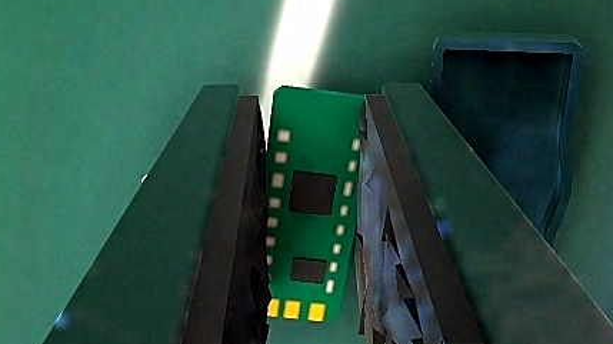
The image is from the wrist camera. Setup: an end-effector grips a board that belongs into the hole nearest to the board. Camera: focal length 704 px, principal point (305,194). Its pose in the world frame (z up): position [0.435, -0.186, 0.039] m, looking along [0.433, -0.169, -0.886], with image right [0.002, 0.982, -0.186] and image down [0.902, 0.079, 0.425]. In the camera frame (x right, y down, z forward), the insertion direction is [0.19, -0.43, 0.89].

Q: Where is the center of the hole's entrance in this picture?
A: (491,186)
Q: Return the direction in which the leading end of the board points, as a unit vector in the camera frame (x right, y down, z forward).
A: [-0.02, -0.46, 0.89]
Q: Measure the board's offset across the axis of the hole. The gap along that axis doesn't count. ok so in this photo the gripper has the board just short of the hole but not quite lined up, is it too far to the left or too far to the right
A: too far to the left
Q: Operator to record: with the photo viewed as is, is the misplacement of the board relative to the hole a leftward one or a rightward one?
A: Leftward
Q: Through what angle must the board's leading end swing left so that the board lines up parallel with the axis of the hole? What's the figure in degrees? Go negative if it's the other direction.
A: -12
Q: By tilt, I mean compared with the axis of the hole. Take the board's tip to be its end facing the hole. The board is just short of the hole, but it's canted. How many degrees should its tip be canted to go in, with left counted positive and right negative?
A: -12°
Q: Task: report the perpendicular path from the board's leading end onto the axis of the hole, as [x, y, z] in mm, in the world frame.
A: [-2.5, 20.2, 0.0]
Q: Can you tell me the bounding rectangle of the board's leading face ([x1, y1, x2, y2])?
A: [246, 83, 379, 316]
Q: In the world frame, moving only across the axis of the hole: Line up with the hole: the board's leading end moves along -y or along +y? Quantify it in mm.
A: +y, 20.2 mm
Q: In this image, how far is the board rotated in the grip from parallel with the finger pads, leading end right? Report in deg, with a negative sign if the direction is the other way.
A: 0
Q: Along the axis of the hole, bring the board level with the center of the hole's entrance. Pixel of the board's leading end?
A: (315,192)
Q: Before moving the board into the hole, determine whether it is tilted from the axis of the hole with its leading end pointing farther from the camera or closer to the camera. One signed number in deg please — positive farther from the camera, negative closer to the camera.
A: -1
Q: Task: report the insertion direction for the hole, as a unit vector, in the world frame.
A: [0.00, 0.00, -1.00]
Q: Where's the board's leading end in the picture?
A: (308,210)
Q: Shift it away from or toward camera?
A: Toward
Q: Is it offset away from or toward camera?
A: Away
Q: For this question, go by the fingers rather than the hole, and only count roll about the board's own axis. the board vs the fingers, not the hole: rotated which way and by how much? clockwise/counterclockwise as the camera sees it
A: clockwise, 8°
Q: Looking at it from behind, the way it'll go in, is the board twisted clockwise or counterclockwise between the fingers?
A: clockwise
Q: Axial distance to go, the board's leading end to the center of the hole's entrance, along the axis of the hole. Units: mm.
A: 4.7 mm
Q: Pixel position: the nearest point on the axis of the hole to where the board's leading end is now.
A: (493,205)
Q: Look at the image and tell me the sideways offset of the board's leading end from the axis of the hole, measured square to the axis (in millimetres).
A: 20.3 mm
